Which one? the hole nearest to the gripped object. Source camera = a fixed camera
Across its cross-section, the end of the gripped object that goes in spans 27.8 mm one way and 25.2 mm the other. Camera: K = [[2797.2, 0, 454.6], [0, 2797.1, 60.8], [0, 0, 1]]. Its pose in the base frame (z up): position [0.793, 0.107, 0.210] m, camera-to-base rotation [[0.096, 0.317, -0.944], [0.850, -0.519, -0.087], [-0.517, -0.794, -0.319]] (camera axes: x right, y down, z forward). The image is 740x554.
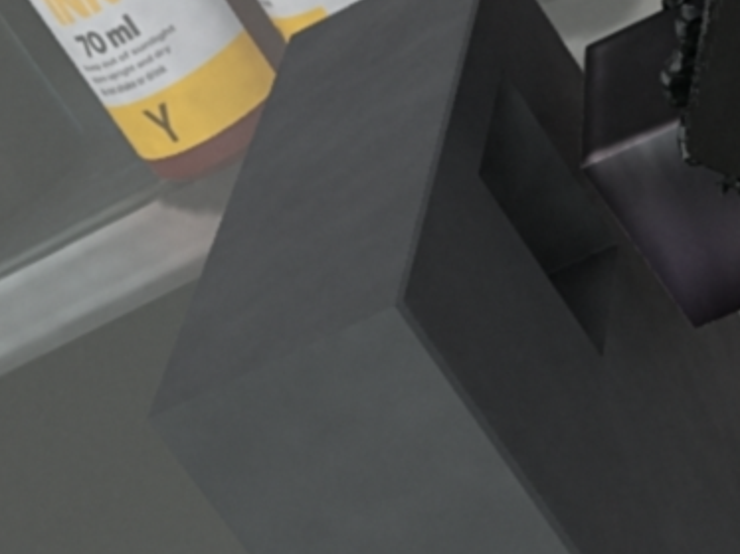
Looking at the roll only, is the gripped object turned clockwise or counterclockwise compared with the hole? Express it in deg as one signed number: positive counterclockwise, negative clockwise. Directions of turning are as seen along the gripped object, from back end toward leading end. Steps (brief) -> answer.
Across its leading end, its midline runs from (580,104) to (693,265)
Matched to the hole, that would run from (581,96) to (692,274)
So it's rolled about 8° counterclockwise
Final answer: 8
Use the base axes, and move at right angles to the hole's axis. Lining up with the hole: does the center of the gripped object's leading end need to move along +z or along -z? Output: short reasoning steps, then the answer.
Move down in the image ≈ -1.8 mm, along [0.39, -0.11, -0.91]
Move farther from the camera ≈ -0.9 mm, along [-0.88, 0.25, -0.40]
z: -1.8 × -0.91 + -0.9 × -0.4 = 2.0 mm
Final answer: +z
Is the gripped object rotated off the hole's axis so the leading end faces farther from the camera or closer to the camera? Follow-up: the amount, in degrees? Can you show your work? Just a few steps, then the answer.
If it were straight, the gripped object would be seen about 72° from end-on
It's seen about 72° from end-on
Its back end leans 72 - 72 = 0°
Final answer: 0 degrees
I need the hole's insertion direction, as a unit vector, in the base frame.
[-0.27, -0.96, 0.00]
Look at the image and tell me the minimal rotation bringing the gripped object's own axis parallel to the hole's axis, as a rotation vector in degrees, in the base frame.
[1, 0, 1]
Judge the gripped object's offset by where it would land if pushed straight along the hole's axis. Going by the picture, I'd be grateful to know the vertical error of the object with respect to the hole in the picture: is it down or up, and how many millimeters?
Down, 1.8 mm
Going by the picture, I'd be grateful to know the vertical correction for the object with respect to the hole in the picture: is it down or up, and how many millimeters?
Up, 1.8 mm
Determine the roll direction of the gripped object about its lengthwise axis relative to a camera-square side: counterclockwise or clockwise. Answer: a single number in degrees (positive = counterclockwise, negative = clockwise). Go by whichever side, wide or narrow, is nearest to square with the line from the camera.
34
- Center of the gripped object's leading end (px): (637,186)
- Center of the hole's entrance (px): (551,210)
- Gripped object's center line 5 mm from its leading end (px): (674,171)
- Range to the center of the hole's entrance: 34.0 cm
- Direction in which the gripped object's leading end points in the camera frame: [-0.85, 0.39, 0.34]
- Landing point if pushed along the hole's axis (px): (559,222)
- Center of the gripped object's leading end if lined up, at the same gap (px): (629,174)
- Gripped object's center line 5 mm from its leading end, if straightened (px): (674,170)
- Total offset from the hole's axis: 2.0 mm
